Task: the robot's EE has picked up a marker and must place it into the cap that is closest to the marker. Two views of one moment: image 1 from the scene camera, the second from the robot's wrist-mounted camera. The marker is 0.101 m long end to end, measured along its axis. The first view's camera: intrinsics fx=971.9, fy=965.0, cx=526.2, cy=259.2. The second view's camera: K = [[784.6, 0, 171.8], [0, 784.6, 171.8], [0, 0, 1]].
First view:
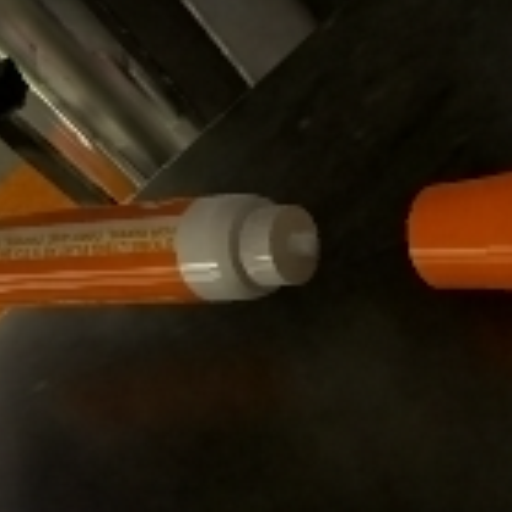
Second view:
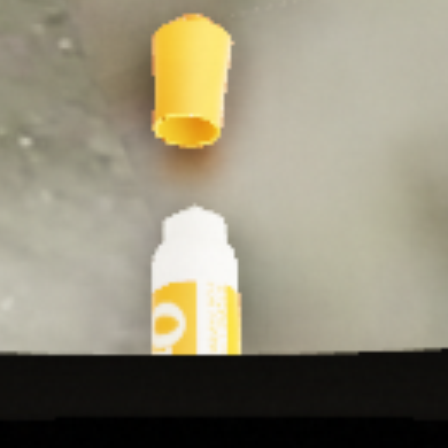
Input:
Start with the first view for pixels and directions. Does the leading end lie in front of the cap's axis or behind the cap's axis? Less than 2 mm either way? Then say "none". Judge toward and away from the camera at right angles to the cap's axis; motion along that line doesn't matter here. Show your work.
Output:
The first view: leading end at x=317, y=243, cap at x=438, y=236
The second view: leading end at x=194, y=206, cap at x=187, y=130
Let g be the gap along the axis, d the offset away from the first view's camera, and s the offset downward in the first view
s ≈ -0.2 mm
In the first view it looks 18.3 mm out along the axis: 0.82 g - 0.57 d = 18.3
In the second view it looks 15.7 mm out along the axis: 0.88 g + 0.37 d + 0.31 s = 15.7
Solving: g = 19.6 mm, d = -3.9 mm
Answer: In front
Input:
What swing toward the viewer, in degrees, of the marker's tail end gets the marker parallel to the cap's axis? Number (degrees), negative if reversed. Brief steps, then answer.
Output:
Leading end at x=317, y=243
50 mm back along its center line: x=77, y=257
If it were straight, that would be at x=102, y=258
The difference has a component of 25.8 px toward the viewer
At about 5.08 px/mm, that's 25.8 / 5.08 = 5.1 mm
Its tail end leans asin(5.1 / 50) = 6° that way, so its leading end points away from the viewer
Answer: -6
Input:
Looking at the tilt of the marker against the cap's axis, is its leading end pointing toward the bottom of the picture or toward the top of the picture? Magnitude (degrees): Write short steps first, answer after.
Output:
Leading end at x=317, y=243
50 mm back along its center line: x=77, y=257
If it were straight, that would be at x=102, y=258
The difference has a component of 2.0 px toward the top of the picture
At about 5.7 px/mm, that's 2.0 / 5.7 = 0.4 mm
Its tail end leans asin(0.4 / 50) = 0° that way
Answer: 0°
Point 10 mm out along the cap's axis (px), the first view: x=383, y=240
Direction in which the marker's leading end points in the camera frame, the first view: [0.91, -0.04, -0.40]
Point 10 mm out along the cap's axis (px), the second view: x=184, y=171
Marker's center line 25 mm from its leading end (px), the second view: x=196, y=322
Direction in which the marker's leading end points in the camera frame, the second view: [0.00, -0.86, 0.50]
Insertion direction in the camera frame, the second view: [0.06, -0.90, 0.43]
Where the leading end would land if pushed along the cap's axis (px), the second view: x=198, y=124
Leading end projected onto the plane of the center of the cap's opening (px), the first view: x=423, y=236
